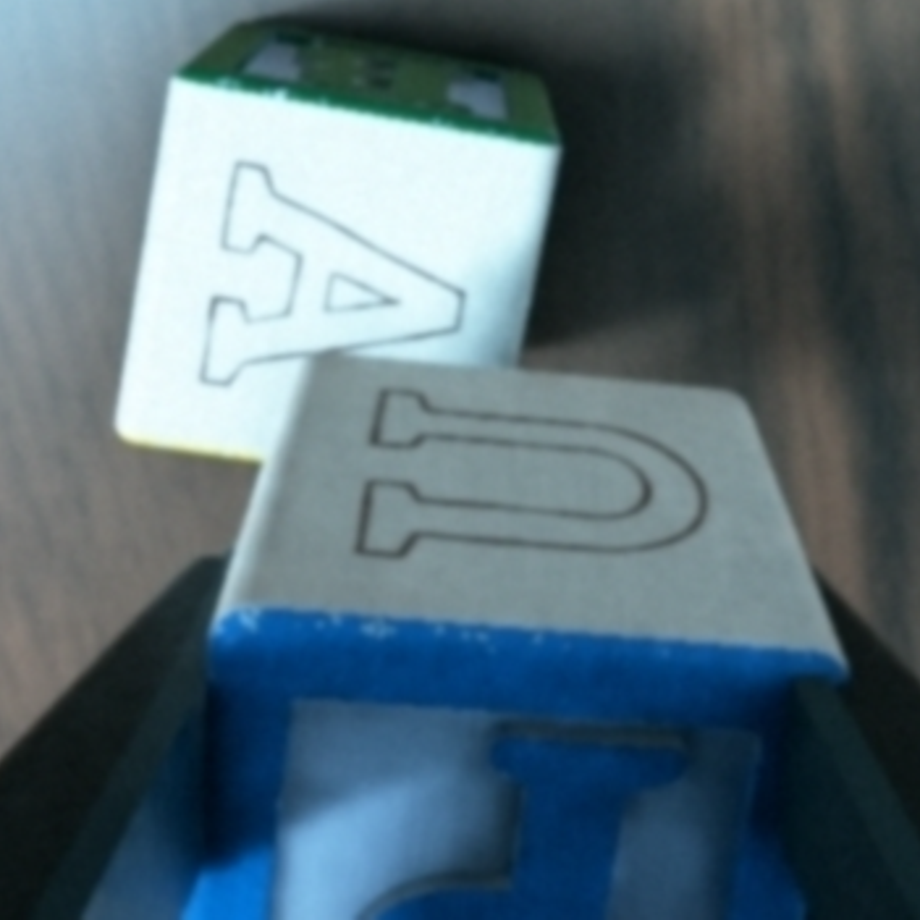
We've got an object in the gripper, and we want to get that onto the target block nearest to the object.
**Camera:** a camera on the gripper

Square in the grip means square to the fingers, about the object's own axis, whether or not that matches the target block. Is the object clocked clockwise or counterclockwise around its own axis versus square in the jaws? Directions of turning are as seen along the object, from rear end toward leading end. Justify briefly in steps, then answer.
Across its leading end, its midline runs from (276,550) to (716,587)
Square in the fingers, that would run from (275,572) to (718,565)
So it's rolled about 6° clockwise
Final answer: clockwise

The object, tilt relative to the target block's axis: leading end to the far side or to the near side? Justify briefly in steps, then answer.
If it were straight, the object would be seen about 29° from end-on
It's seen about 32° from end-on
Its rear end leans 32 - 29 = 3° to the far side, so its leading end points to the near side
Final answer: near side

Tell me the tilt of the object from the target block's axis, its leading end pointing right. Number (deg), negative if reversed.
+1

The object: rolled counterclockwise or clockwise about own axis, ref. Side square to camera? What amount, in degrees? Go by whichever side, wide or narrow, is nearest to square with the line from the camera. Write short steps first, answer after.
Across its leading end, its midline runs from (276,550) to (716,587)
Square to the camera, that would run from (275,576) to (718,561)
So it's rolled about 8° clockwise
Final answer: clockwise, 8°

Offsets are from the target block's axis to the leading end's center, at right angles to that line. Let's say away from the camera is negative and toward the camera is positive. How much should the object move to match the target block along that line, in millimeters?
+12.9 mm

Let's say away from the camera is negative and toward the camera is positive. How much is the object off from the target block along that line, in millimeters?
-12.9 mm

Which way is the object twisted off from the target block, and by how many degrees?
Counterclockwise, 4°

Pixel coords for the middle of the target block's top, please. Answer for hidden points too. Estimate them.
(336,292)

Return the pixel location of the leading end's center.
(500,568)

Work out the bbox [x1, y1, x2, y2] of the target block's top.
[111, 67, 562, 500]

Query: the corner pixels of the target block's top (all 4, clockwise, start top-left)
(171,67), (562,137), (489,500), (111,446)

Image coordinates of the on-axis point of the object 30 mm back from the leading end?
(501,909)

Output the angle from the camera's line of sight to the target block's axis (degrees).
19°

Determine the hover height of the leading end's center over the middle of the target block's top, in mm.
17.8 mm

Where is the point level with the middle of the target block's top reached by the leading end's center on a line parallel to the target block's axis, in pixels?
(495,457)
